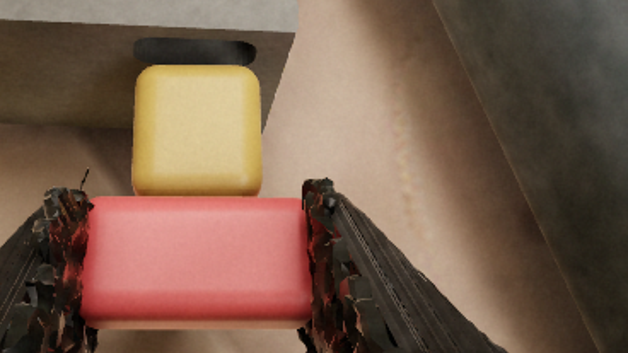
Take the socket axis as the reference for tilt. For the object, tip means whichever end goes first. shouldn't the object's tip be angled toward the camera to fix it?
yes
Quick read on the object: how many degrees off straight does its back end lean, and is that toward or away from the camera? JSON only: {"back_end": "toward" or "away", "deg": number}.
{"back_end": "toward", "deg": 4}
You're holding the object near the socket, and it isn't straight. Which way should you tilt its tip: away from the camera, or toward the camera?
toward
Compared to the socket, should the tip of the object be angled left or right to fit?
Right.
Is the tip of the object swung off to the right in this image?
No.
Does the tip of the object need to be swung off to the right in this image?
Yes.
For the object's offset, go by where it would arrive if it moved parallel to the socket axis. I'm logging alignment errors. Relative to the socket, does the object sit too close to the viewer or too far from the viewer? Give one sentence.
It sits too close to the viewer.
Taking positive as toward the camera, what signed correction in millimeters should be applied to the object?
-2 mm
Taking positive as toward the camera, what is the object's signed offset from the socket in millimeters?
+2 mm
